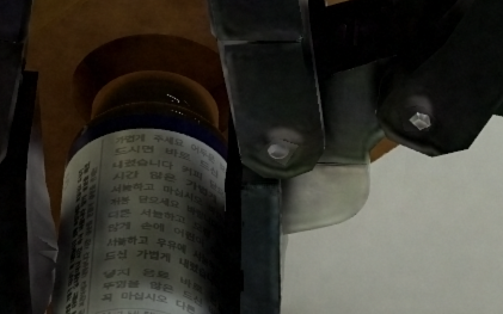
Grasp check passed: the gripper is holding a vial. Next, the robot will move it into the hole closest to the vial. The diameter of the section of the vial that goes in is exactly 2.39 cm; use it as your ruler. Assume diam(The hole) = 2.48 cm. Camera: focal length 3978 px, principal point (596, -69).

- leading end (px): (155, 113)
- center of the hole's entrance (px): (157, 93)
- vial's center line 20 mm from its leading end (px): (147, 218)
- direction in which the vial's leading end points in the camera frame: [-0.02, -0.70, 0.71]
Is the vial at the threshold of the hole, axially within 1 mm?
no
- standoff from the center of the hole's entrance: 5 mm
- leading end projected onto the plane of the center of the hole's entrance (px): (157, 90)
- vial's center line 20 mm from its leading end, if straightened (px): (146, 219)
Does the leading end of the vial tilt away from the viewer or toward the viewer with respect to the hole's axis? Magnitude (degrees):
0 degrees
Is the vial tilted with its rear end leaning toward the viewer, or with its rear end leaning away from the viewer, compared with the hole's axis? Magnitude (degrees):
0 degrees
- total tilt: 1 degree
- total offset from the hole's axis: 1 mm
